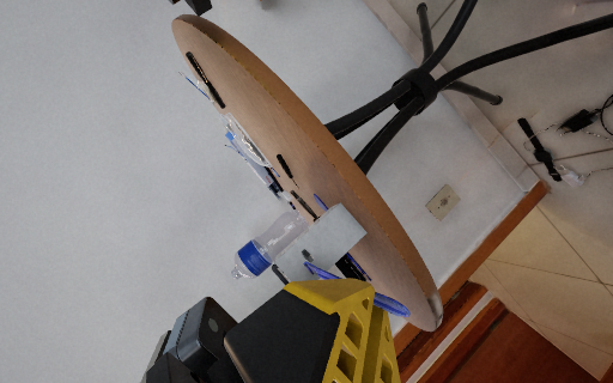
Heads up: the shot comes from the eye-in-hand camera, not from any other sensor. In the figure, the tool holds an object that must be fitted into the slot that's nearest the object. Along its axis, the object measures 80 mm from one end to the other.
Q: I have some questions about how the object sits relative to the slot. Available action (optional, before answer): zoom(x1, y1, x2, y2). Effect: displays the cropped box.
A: zoom(240, 200, 360, 320)
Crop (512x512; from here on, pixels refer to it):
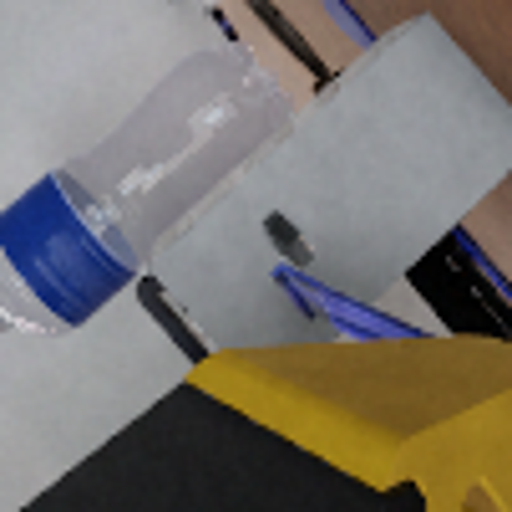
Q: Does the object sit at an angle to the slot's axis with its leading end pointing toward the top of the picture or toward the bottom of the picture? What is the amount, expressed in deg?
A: Up, 5.6°
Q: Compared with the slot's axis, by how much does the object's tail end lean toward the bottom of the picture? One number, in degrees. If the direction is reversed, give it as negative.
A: 5.6
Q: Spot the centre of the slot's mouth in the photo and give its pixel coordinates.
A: [287, 240]
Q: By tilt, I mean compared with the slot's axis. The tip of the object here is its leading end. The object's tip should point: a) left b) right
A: b
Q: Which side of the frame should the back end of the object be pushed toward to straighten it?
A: Left
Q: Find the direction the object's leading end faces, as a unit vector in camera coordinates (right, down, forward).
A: [-0.52, 0.03, 0.85]
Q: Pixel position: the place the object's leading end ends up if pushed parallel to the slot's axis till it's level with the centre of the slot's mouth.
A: [278, 260]
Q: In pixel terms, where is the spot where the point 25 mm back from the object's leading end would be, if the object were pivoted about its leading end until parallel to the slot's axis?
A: [306, 320]
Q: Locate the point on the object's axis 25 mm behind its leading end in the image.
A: [380, 332]
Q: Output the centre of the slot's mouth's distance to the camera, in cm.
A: 20.7 cm
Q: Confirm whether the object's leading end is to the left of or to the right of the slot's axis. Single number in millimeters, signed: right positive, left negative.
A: -1.9
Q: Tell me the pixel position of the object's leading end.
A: [292, 289]
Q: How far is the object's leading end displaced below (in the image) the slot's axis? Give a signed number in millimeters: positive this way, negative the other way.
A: 4.0
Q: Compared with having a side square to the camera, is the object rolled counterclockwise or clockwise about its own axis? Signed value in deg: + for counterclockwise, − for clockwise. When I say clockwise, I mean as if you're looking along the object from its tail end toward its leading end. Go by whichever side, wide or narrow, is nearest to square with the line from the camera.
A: -21.9
